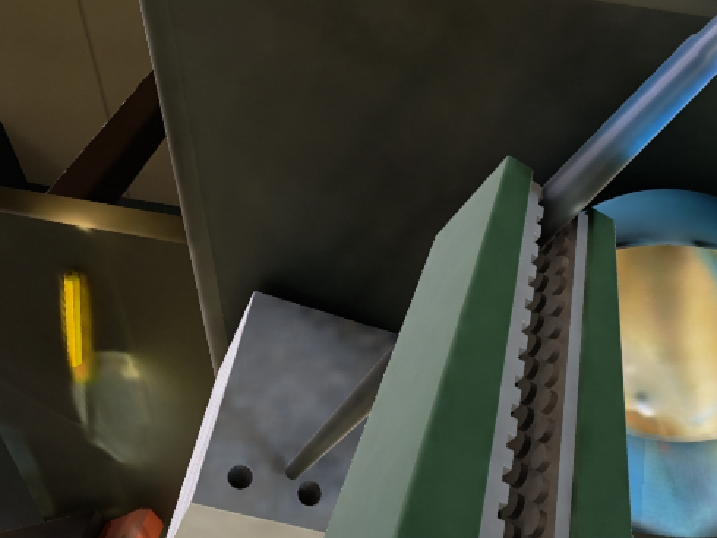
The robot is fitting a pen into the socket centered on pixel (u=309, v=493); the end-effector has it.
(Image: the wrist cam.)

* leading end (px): (291,473)
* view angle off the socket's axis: 29°
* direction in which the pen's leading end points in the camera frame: [-0.54, 0.61, 0.58]
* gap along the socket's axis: 1.4 mm
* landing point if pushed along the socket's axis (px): (289,475)
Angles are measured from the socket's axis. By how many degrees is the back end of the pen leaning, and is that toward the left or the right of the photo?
7°, toward the right.
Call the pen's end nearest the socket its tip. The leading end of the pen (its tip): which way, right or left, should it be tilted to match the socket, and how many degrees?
Right, 7°
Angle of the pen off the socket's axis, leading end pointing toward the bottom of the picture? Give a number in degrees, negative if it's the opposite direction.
-1
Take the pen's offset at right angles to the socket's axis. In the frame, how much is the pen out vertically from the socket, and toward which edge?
3.2 mm, toward the top edge
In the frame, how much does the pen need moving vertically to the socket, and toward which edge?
3.2 mm, toward the bottom edge
